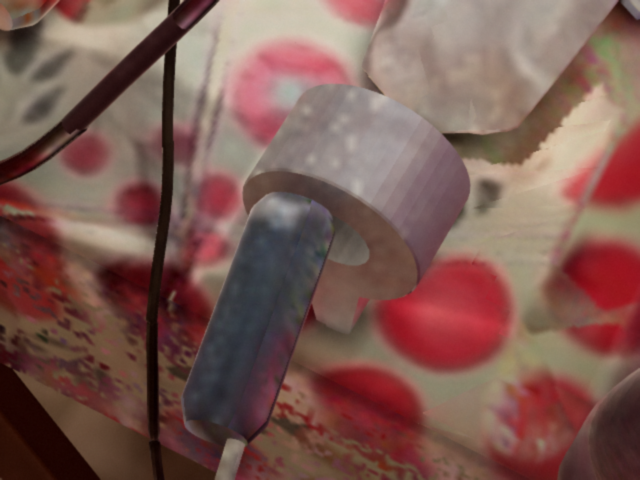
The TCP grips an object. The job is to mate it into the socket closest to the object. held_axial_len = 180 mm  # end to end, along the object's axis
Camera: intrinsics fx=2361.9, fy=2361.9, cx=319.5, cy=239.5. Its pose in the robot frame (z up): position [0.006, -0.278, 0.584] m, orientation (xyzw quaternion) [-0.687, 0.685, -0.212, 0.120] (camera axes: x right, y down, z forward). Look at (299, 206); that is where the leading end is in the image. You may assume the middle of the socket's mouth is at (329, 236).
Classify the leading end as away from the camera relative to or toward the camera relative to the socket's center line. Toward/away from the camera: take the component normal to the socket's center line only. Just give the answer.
Toward
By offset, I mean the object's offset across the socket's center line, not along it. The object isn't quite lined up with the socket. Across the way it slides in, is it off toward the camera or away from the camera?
toward
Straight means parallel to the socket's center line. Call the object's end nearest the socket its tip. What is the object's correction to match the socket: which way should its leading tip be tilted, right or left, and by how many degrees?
Right, 12.1 degrees
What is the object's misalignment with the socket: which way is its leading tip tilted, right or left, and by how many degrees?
Left, 12.1 degrees
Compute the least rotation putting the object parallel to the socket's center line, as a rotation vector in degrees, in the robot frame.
[3, 5, -11]
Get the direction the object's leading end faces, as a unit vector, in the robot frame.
[0.95, -0.31, 0.10]
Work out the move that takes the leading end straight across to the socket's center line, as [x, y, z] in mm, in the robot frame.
[-4.2, -7.3, -16.7]
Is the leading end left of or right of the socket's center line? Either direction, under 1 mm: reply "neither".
Left
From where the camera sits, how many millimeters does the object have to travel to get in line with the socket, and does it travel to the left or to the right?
10.6 mm, to the right
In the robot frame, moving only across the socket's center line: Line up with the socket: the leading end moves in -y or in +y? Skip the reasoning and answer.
-y
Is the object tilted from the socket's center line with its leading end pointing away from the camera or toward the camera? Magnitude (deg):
4.1° toward
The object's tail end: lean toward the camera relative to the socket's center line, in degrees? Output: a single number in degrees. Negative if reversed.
-4.1
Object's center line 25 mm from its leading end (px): (269, 294)
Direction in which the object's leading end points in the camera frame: [0.29, -0.88, 0.38]
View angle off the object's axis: 66.9°
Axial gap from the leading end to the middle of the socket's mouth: 5.0 mm
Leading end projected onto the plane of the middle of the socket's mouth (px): (308, 191)
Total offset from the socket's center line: 18.7 mm
